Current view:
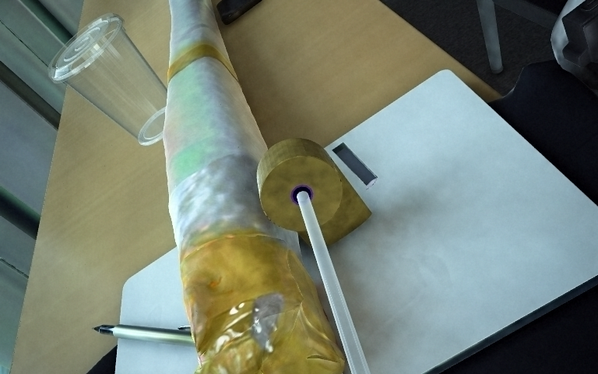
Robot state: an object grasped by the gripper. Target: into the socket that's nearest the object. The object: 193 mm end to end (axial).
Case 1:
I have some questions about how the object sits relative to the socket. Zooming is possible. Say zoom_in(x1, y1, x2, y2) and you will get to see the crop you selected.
zoom_in(260, 140, 360, 240)
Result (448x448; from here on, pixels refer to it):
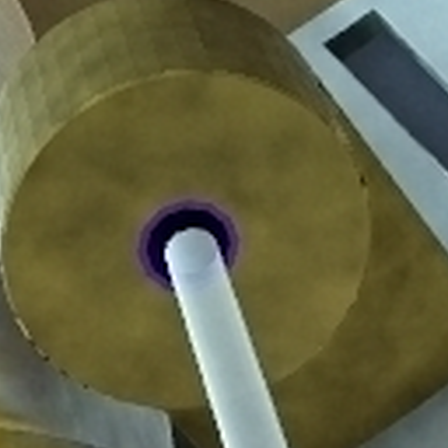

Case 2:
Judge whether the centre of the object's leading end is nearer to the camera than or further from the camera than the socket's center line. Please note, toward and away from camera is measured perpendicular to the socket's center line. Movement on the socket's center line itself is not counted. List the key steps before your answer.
Leading end at (191, 251), socket at (188, 246)
Gap along the axis ≈ 8.4 mm
Pushed straight in, it lands at (181, 219)
Its miss has a component of 28.5 px nearer to the camera
Scale that way ≈ 7.89 px/mm
Offset = 28.5 / 7.89 = 3.6 mm
Answer: Nearer

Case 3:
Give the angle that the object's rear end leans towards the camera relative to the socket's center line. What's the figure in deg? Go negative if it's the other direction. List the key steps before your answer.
Leading end at (191, 251)
30 mm back along its center line: (243, 409)
If it were straight, that would be at (233, 382)
The difference has a component of 29.6 px further from the camera
At about 8.68 px/mm, that's 29.6 / 8.68 = 3.4 mm
Its rear end leans asin(3.4 / 30) = 7° that way, so its leading end points nearer to the camera
Answer: -7

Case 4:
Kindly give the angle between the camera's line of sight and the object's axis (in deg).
34°

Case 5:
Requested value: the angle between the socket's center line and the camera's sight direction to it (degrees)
27°

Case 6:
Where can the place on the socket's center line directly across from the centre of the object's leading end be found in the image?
(198, 279)
